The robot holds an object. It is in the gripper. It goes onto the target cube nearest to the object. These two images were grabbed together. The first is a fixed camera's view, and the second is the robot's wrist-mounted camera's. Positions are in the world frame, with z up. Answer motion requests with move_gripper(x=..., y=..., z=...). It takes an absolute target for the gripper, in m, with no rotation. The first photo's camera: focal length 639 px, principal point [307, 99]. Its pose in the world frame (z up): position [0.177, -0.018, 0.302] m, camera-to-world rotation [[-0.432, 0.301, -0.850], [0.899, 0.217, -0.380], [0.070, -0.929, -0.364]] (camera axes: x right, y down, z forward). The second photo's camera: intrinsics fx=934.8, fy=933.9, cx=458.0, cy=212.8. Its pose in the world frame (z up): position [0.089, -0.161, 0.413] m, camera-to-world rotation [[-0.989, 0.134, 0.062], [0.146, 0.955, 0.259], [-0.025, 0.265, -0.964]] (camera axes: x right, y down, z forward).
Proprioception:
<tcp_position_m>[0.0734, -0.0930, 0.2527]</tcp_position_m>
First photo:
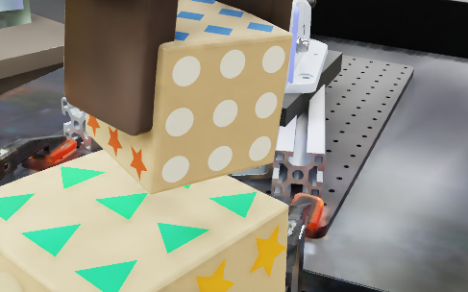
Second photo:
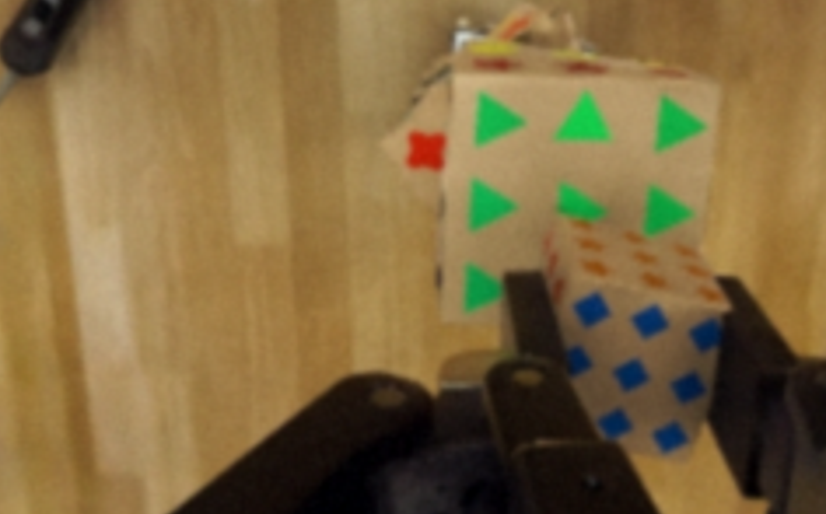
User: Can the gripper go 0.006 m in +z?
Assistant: move_gripper(x=0.0734, y=-0.0930, z=0.2587)
